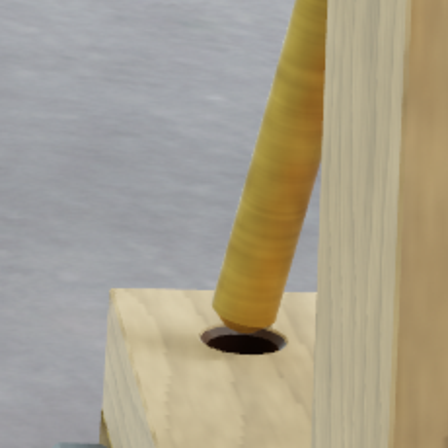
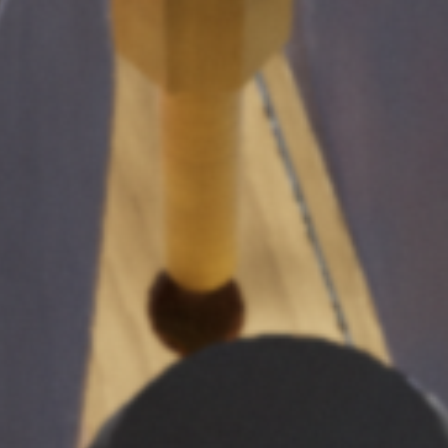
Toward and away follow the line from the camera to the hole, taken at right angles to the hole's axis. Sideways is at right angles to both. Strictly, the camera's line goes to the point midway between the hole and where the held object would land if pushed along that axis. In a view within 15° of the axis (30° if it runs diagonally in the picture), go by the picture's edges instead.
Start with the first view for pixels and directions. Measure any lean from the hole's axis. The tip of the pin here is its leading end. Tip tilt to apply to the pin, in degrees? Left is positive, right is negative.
-10.3°
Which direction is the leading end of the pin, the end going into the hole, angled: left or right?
left
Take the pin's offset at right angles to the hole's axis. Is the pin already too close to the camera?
Yes
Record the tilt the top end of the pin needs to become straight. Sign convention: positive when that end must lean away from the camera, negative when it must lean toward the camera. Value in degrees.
5.1°
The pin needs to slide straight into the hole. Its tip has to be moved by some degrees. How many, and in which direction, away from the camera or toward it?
5.1 degrees, toward the camera.
